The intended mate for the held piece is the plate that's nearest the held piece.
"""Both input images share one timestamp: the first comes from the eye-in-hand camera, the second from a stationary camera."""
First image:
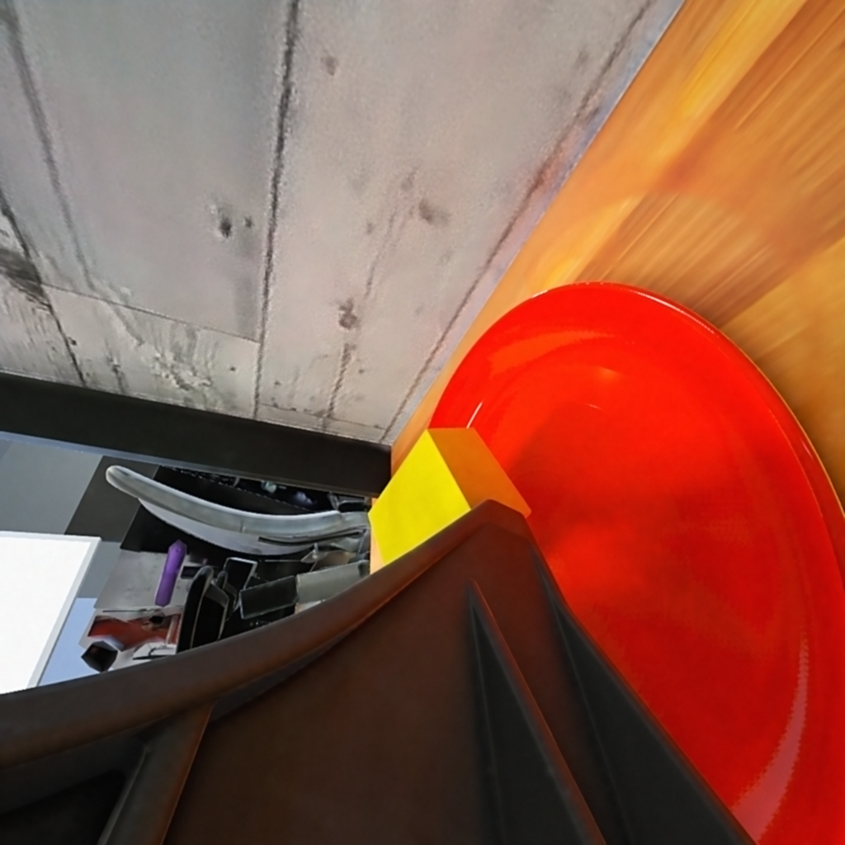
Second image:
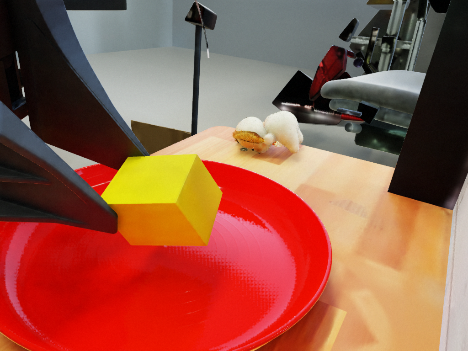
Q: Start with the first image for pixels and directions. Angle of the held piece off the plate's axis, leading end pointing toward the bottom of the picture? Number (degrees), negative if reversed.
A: -1
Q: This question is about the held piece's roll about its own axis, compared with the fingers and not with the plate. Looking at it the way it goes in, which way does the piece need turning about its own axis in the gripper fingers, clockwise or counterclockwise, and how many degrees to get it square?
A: 6° clockwise
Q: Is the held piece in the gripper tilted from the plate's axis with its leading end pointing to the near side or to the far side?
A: far side
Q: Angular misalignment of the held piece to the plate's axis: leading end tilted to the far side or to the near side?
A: far side
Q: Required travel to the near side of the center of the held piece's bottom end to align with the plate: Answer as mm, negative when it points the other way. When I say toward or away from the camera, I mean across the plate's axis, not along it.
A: 0.4
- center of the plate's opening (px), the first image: (491, 551)
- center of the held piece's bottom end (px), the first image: (466, 506)
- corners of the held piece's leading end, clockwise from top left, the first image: (474, 427), (533, 512), (457, 591), (418, 501)
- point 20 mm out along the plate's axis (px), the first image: (438, 547)
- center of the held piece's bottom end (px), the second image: (179, 217)
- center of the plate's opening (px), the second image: (164, 222)
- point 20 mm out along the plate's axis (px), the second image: (164, 190)
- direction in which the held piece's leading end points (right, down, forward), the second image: [0.15, 0.82, 0.56]
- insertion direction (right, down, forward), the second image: [-0.07, 0.90, 0.43]
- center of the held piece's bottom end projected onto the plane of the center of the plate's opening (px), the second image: (178, 234)
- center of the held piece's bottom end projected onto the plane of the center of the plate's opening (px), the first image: (492, 509)
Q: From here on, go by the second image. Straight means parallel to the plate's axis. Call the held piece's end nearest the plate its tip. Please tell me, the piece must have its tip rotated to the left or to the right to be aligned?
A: To the left.
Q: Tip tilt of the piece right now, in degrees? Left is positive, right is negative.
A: -14°
